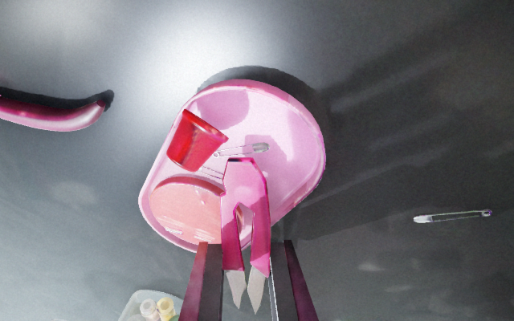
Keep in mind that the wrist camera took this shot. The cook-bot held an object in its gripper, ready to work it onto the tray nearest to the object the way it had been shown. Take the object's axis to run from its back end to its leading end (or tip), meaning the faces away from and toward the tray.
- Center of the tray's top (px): (217, 193)
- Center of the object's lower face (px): (246, 244)
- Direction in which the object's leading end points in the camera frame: [0.18, -0.47, 0.87]
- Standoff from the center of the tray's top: 11.8 mm
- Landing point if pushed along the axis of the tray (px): (252, 224)
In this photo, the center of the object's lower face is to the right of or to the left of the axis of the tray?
Right
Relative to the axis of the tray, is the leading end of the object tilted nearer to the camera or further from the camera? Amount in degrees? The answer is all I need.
13° further
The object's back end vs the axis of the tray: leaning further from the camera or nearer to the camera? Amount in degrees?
13° nearer
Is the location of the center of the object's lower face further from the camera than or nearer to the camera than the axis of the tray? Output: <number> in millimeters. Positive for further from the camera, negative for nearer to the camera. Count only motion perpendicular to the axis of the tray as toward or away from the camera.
14.1
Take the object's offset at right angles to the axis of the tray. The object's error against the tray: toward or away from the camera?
Away
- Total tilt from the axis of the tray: 13°
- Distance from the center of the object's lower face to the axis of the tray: 26.1 mm
